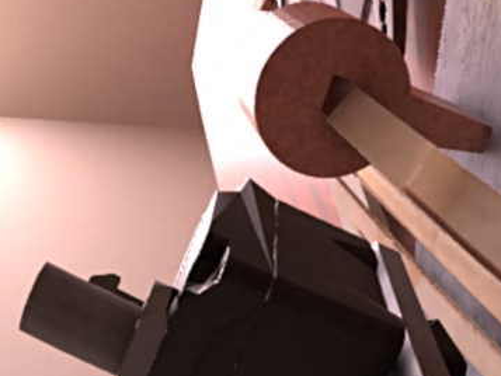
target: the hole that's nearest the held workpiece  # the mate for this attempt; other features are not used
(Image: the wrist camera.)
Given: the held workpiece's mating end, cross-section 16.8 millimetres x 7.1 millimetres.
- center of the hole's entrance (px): [335, 100]
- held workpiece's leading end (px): [345, 106]
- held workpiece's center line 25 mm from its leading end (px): [375, 132]
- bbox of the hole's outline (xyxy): [318, 74, 350, 126]
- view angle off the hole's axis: 23°
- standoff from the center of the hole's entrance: 0.6 mm
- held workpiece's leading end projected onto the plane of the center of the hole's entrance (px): [344, 106]
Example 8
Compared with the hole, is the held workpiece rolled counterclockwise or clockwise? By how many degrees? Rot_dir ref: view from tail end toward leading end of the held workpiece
clockwise, 28°
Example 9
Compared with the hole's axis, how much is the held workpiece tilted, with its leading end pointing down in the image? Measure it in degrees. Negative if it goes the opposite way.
-6
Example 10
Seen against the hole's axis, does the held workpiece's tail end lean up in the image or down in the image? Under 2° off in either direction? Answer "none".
down
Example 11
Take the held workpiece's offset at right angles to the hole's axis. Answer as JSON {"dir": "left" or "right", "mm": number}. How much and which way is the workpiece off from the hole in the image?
{"dir": "right", "mm": 3.3}
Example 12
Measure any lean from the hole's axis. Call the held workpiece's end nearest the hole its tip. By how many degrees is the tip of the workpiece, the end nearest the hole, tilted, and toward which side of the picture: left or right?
6° to the left
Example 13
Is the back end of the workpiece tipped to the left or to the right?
right
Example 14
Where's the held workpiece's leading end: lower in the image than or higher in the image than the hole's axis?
lower
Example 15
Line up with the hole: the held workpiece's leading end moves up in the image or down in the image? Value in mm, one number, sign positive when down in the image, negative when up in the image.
-2.9
